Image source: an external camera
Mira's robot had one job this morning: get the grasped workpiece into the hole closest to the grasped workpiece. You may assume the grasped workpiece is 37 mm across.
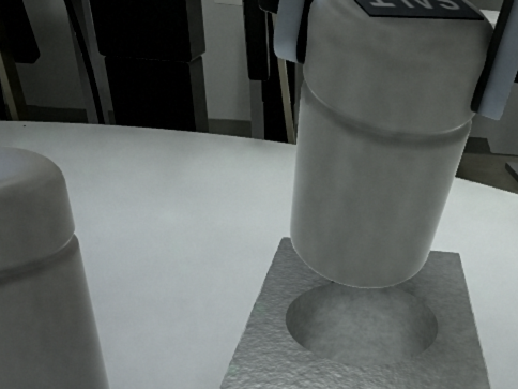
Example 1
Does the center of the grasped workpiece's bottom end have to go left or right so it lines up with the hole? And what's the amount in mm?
Right, 2.4 mm
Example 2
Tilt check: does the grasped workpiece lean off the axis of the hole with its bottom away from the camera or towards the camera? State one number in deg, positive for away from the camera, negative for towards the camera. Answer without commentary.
+15.2
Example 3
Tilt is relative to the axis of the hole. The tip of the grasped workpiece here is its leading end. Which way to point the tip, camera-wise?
Toward the camera.
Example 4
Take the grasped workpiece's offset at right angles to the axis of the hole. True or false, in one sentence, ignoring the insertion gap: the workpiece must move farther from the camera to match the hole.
False, it must not move farther from the camera.
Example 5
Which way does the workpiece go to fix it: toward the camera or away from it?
Toward the camera, 16.2 mm.
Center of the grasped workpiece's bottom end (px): (359, 243)
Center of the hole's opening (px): (362, 318)
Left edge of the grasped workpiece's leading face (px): (291, 231)
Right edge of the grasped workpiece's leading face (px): (424, 253)
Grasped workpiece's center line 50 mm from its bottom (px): (397, 54)
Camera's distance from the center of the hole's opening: 13.8 cm
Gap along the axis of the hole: 13.3 mm
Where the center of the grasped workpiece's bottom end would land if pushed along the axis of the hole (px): (356, 286)
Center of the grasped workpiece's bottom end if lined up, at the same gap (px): (366, 272)
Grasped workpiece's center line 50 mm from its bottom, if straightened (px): (374, 34)
